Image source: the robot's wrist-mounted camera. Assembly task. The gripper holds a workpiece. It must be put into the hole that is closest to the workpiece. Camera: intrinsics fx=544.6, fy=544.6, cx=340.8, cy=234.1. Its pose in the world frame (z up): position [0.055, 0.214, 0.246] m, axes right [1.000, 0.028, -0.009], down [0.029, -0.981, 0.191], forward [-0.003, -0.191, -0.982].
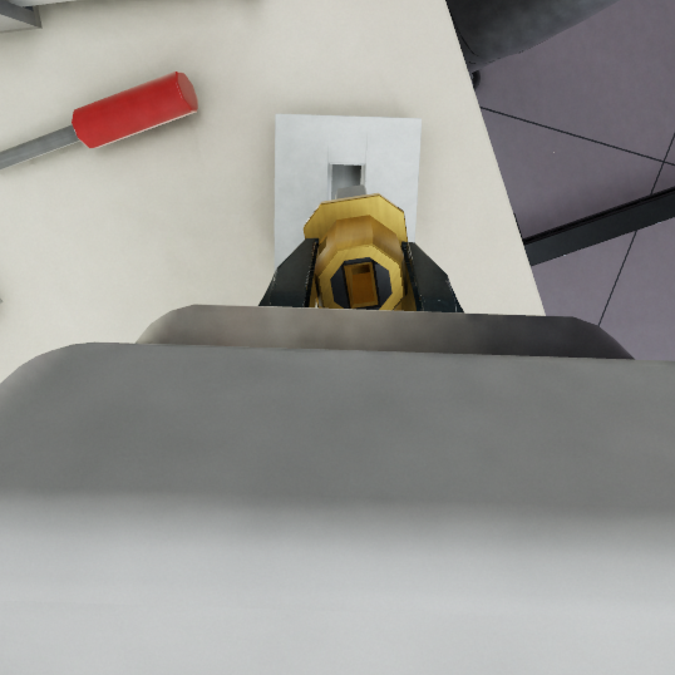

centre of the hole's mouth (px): (345, 201)
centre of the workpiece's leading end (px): (356, 223)
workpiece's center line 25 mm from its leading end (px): (358, 245)
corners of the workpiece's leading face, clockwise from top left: (335, 188), (365, 183), (376, 257), (347, 261)
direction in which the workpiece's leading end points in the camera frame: [0.01, -0.28, 0.96]
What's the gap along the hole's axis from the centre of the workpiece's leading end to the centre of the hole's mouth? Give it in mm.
Can't tell exactly when looking along the axis: about 14 to 36 mm. A look from the side would help.
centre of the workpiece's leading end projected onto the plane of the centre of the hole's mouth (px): (354, 210)
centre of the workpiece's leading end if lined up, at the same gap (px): (345, 214)
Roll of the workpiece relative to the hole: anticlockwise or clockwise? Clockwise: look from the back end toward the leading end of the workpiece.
anticlockwise
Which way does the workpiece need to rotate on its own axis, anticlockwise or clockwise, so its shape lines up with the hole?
clockwise
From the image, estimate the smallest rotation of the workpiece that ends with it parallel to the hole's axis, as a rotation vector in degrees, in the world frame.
[-5, 0, 0]
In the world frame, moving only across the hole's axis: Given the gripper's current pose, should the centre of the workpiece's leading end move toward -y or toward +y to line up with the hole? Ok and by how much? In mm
+y, 3.1 mm
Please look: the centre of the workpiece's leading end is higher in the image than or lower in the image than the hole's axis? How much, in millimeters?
lower, 3.2 mm
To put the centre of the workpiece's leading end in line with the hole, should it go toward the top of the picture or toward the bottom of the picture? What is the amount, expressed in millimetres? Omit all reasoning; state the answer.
up, 3.2 mm
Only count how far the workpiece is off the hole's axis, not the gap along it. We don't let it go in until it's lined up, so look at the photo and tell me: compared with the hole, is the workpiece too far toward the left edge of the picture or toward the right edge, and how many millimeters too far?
Toward the right edge, 3.6 mm
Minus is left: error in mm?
3.6 mm
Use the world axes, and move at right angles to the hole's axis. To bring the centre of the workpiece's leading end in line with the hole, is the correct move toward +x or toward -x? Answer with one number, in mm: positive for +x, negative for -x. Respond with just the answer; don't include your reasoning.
-3.7
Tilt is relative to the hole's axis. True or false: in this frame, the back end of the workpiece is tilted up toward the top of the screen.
False
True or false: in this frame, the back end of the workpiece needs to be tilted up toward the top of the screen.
True
